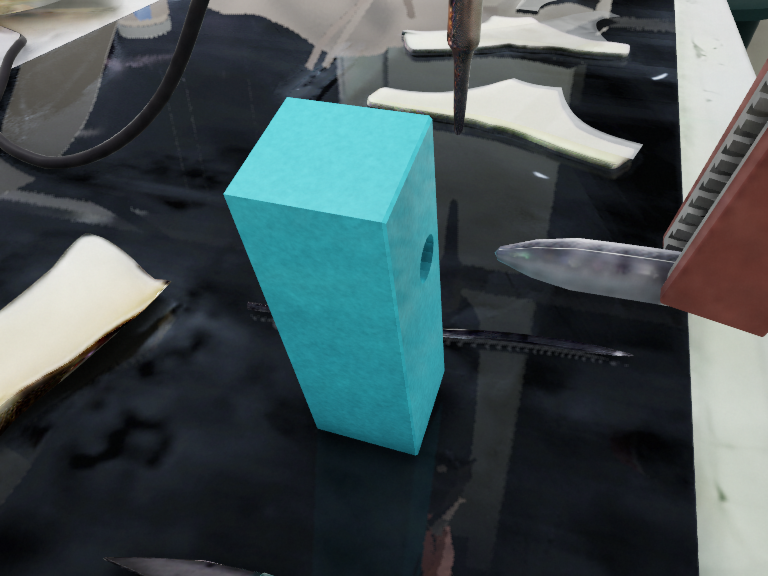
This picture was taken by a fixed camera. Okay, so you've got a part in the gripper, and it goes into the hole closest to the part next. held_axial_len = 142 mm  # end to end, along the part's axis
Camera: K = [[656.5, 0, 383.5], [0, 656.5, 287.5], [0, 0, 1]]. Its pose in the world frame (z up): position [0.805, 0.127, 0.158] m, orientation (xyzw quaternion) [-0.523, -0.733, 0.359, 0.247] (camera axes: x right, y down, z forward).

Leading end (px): (494, 252)
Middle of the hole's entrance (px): (426, 258)
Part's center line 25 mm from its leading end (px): (618, 272)
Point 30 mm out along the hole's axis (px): (567, 285)
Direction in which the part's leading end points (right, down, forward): [-0.95, -0.17, 0.27]
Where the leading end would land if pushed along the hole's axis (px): (430, 240)
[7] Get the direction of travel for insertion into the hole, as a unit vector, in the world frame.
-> [0.00, -1.00, 0.00]
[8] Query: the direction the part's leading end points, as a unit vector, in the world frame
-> [0.01, -1.00, -0.02]
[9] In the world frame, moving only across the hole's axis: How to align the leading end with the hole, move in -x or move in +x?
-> +x
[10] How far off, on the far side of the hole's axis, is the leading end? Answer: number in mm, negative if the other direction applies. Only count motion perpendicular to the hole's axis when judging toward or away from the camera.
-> -0.2
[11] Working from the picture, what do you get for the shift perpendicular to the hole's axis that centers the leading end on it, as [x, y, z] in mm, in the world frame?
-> [2.2, 0.0, -3.3]
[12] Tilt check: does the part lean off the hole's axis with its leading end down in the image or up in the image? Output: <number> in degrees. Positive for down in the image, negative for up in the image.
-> 1
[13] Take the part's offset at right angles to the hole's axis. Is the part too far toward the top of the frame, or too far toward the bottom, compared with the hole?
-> Too far toward the top
